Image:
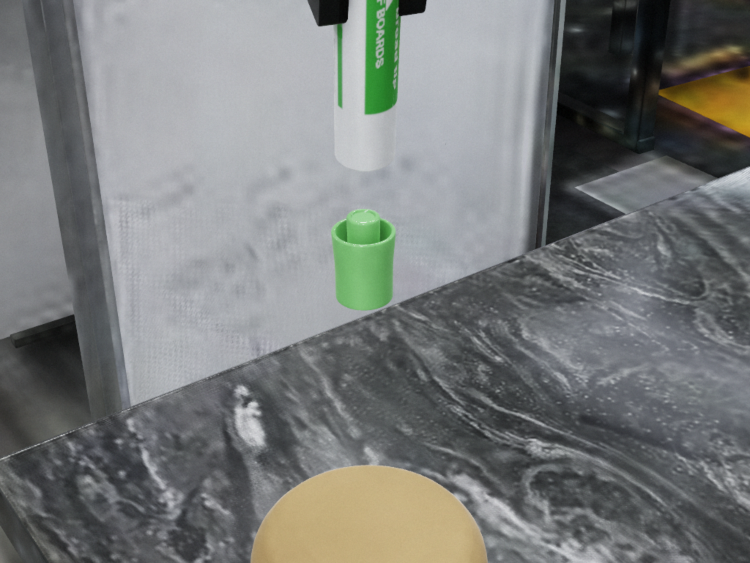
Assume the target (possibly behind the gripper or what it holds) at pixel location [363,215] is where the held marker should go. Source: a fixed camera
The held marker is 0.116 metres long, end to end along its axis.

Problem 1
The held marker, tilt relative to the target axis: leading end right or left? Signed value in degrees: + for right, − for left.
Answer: -1
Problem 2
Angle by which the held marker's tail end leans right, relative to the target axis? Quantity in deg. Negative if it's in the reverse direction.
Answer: +1
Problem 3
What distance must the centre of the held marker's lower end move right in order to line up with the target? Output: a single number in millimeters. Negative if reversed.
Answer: -0.6
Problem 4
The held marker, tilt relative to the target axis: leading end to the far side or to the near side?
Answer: Far side
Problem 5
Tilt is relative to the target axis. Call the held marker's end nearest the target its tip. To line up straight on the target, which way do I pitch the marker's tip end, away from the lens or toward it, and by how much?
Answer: Toward the lens, 11°
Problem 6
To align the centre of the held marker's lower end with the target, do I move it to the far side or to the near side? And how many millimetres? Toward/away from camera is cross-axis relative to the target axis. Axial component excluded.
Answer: Near side, 2.2 mm
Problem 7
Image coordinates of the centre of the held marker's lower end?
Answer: (364, 155)
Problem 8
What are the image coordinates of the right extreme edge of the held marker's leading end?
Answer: (395, 155)
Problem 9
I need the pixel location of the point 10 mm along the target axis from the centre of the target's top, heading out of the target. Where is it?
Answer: (362, 184)
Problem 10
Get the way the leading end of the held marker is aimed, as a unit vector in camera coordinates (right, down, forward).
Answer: [-0.02, 0.75, 0.67]
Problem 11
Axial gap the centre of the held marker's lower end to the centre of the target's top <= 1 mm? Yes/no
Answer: No
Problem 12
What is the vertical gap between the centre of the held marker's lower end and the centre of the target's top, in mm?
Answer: 18.0 mm
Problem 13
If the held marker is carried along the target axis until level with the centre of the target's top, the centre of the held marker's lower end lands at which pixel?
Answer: (365, 212)
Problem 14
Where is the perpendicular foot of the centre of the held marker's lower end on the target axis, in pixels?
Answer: (362, 158)
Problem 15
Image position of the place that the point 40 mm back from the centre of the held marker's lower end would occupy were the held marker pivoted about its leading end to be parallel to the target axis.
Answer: (363, 15)
